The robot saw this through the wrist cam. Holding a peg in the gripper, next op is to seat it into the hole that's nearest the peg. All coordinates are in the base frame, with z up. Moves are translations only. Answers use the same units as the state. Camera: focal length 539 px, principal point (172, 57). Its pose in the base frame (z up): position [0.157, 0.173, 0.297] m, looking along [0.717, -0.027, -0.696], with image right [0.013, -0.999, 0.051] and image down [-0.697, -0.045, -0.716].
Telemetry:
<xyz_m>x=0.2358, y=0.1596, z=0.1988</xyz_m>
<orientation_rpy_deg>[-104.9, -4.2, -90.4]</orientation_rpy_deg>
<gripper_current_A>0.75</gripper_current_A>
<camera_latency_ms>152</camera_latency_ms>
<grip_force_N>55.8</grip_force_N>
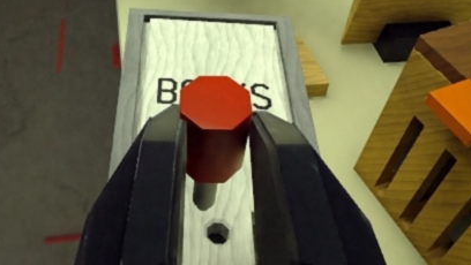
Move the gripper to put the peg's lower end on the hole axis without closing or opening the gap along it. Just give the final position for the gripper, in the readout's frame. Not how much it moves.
x=0.2447, y=0.1516, z=0.1988
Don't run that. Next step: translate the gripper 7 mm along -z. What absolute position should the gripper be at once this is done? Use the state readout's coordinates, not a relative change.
x=0.2358, y=0.1596, z=0.1918
